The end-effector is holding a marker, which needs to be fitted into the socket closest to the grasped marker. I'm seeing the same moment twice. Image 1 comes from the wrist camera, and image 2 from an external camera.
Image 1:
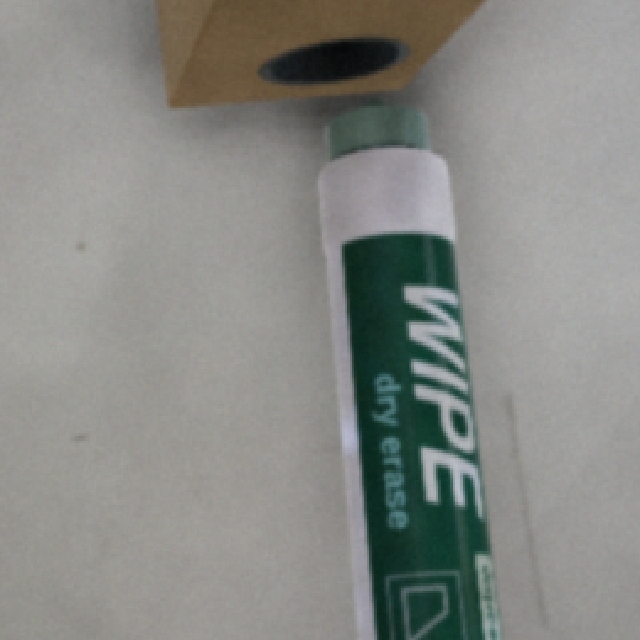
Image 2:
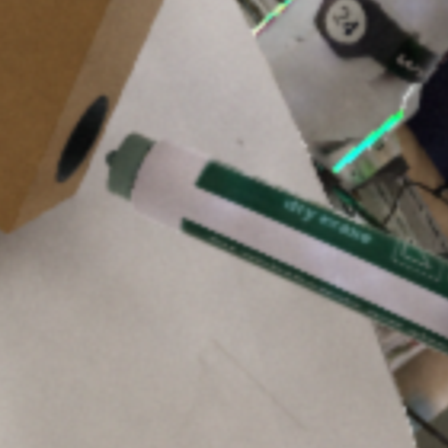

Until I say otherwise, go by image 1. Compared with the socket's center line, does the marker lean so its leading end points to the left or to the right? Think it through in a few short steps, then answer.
Leading end at [373, 98]
50 mm back along its center line: [413, 484]
If it were straight, that would be at [436, 487]
The difference has a component of 23.3 px to the left
At about 8.31 px/mm, that's 23.3 / 8.31 = 2.8 mm
Its back end leans asin(2.8 / 50) = 3° that way, so its leading end points to the right
So: right
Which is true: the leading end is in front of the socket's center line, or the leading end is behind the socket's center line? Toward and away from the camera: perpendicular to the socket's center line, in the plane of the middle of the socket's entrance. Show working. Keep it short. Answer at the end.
Image 1: leading end at [373, 98], socket at [334, 62]
Image 2: leading end at [106, 156], socket at [82, 139]
Let g be the gap along the axis, d the offset away from image 1's camera, and s the offset to the right in image 1
s ≈ 4.3 mm
In image 1 it looks 5.5 mm out along the axis: 0.96 g + 0.27 d = 5.5
In image 2 it looks 0.6 mm across the axis (down is positive): 0.83 d - 0.56 s = 0.6
Solving: g = 4.7 mm, d = 3.6 mm
So: behind
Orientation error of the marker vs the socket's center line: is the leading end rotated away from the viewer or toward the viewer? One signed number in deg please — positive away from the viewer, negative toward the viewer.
9
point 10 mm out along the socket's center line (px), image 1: [345, 136]
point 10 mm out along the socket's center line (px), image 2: [125, 163]
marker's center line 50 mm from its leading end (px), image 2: [332, 253]
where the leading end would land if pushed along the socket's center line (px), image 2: [87, 145]
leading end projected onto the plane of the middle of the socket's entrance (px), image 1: [367, 64]
